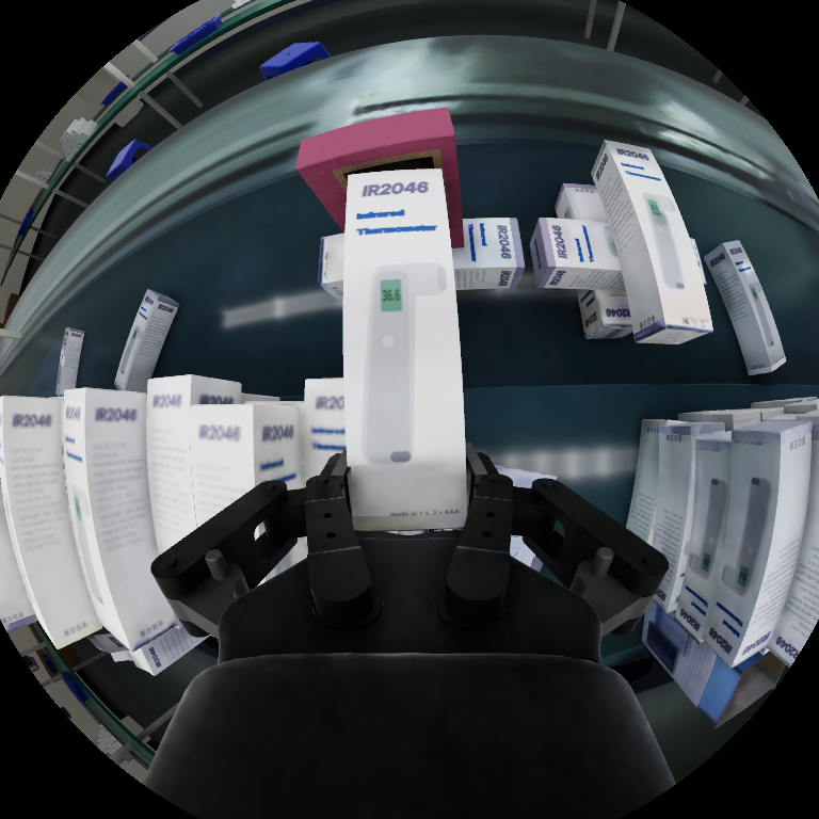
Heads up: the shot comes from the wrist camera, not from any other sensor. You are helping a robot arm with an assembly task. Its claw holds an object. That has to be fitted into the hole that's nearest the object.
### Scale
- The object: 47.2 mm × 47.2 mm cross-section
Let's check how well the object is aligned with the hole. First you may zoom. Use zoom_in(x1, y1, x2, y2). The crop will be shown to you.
zoom_in(150, 100, 620, 570)
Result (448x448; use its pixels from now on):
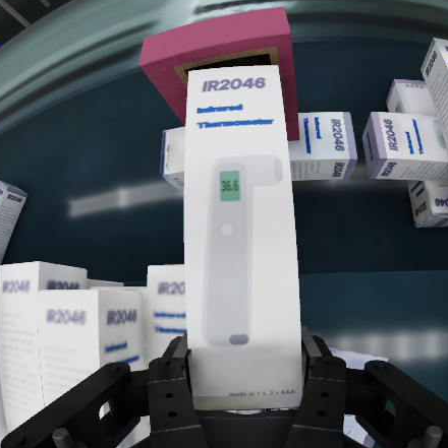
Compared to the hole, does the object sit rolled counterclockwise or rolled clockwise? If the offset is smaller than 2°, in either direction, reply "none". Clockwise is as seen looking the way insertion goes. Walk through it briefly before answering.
Across its leading end, its midline runs from [196, 95] to [275, 90]
Matched to the hole, that would run from [197, 99] to [275, 86]
So it's rolled about 9° clockwise
=> clockwise
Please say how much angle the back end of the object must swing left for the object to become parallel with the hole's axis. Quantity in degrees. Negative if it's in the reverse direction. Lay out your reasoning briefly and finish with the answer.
Leading end at [235, 91]
50 mm back along its center line: [238, 162]
If it were straight, that would be at [239, 161]
The difference has a component of 1.4 px left
At about 1.89 px/mm, that's 1.4 / 1.89 = 0.7 mm
Its back end leans asin(0.7 / 50) = 1° that way, so its leading end points right
=> -1
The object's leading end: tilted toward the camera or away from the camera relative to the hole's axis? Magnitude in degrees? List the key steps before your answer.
If it were straight, the object would be seen about 49° from end-on
It's seen about 50° from end-on
Its back end leans 50 - 49 = 1° away from the camera, so its leading end points toward the camera
=> toward, 1°
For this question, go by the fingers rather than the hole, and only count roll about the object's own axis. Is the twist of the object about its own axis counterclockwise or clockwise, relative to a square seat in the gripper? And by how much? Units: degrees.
counterclockwise, 1°
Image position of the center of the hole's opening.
[234, 85]
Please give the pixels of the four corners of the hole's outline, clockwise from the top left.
[183, 69], [268, 53], [278, 102], [208, 113]
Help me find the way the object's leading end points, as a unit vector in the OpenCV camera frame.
[-0.04, -1.00, 0.03]
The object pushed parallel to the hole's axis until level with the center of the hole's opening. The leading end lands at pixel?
[235, 83]
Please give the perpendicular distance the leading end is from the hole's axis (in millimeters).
1.9 mm
